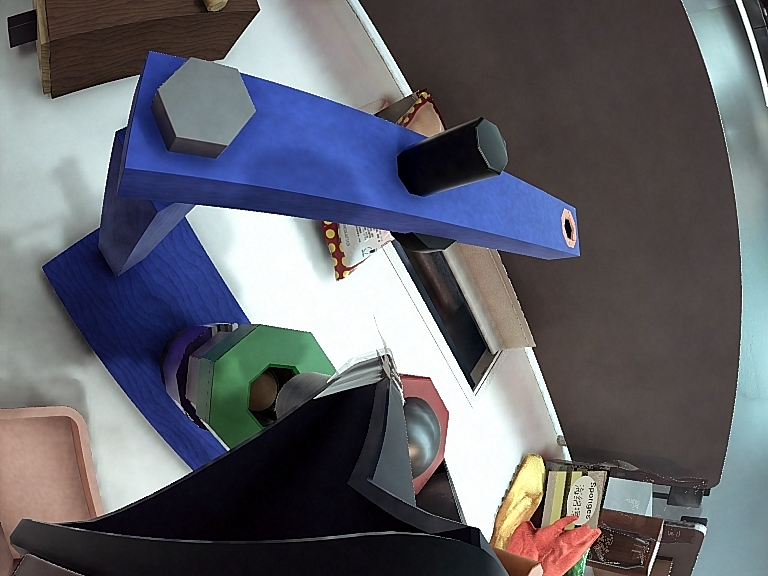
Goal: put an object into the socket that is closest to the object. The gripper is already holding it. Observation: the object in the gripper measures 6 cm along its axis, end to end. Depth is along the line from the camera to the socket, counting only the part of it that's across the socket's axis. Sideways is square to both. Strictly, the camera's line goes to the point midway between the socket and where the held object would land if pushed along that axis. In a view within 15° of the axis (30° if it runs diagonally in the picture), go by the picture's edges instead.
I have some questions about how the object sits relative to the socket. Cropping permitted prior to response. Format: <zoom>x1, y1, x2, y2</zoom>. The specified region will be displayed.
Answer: <zoom>180, 190, 540, 550</zoom>
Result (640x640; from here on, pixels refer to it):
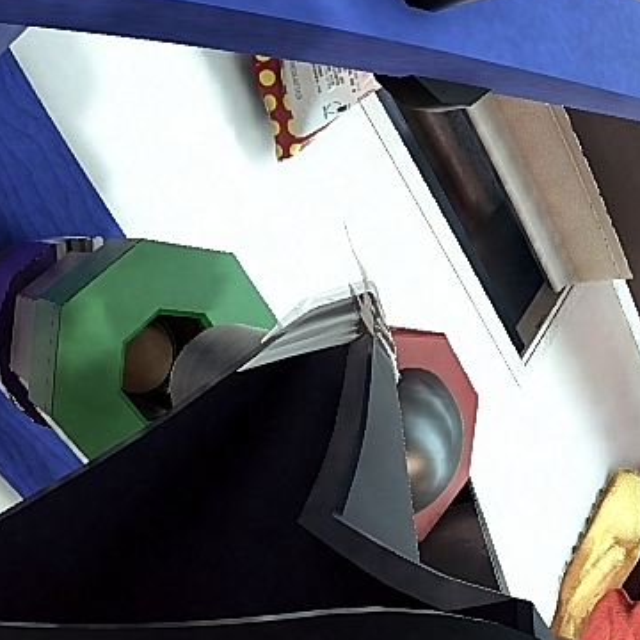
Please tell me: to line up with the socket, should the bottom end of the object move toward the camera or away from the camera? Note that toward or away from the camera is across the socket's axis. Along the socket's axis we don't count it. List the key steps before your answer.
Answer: Leading end at x=216, y=381, socket at x=175, y=370
Gap along the axis ≈ 32.9 mm
Pushed straight in, it lands at x=147, y=356
Its miss has a component of 30.7 px toward the camera
Scale that way ≈ 3.69 px/mm
Offset = 30.7 / 3.69 = 8.3 mm
Answer: away
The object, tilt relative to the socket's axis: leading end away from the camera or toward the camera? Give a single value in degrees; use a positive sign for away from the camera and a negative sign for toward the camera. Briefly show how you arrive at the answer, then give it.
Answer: If it were straight, the object would be seen about 32° from end-on
It's seen about 31° from end-on
Its rear end leans 32 - 31 = 1° toward the camera, so its leading end points away from the camera
Answer: 1
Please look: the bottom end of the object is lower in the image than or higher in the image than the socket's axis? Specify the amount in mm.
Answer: higher, 0.6 mm
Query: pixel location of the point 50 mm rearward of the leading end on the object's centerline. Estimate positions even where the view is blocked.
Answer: x=389, y=441
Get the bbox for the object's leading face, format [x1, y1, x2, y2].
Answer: [166, 328, 262, 434]
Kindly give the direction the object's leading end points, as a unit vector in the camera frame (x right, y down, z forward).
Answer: [-0.66, 0.06, 0.75]
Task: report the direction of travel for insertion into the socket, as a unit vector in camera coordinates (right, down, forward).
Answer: [-0.67, 0.07, 0.74]
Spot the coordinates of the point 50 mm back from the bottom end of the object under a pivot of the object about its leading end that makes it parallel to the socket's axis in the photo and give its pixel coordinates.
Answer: x=392, y=438
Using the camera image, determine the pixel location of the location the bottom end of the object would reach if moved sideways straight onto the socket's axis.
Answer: x=247, y=396
